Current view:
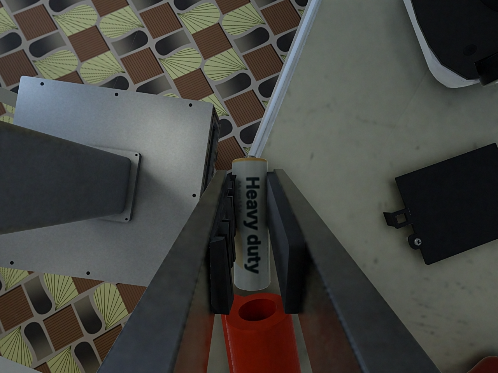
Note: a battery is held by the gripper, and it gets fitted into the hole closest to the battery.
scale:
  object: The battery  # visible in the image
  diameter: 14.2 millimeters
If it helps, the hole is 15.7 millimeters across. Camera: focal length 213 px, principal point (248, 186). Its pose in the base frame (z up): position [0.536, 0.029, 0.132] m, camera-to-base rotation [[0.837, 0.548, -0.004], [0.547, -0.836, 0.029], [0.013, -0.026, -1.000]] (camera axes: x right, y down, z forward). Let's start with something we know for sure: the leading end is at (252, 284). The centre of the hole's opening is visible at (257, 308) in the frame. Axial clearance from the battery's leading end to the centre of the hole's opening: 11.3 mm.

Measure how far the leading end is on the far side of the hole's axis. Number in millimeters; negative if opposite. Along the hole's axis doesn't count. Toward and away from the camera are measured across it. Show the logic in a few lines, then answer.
Leading end at (252, 284), hole at (257, 308)
Gap along the axis ≈ 11.3 mm
Pushed straight in, it lands at (256, 312)
Its miss has a component of 3.7 px towards the camera
Scale that way ≈ 1.4 px/mm
Offset = 3.7 / 1.4 = 2.6 mm
So: -2.6
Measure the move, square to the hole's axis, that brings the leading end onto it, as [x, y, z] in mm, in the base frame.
[0.3, 0.3, -2.7]
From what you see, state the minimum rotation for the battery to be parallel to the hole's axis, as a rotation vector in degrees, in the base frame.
[1, 1, 8]
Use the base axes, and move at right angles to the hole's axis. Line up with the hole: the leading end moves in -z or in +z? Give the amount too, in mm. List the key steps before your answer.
Move right ≈ 0.5 mm, along [0.74, 0.67, -0.04]
Move away from the camera ≈ 2.7 mm, along [-0.03, -0.03, -1.00]
z: 0.5 × -0.04 + 2.7 × -1.0 = -2.7 mm
So: 2.7 mm -z
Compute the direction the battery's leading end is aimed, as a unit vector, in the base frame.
[0.56, -0.83, 0.02]
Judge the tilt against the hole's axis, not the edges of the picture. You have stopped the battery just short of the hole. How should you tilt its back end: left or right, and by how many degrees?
Left, 8°
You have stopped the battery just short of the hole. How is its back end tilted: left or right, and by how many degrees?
Right, 8°
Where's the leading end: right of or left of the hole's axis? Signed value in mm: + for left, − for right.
0.5
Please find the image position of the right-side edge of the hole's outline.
(276, 305)
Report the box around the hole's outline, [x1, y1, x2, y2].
[238, 298, 276, 321]
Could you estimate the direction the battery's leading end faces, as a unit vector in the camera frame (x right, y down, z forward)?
[0.02, 1.00, -0.05]
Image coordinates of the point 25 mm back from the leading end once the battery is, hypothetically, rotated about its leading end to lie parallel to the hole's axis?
(242, 220)
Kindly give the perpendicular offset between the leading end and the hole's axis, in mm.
2.7
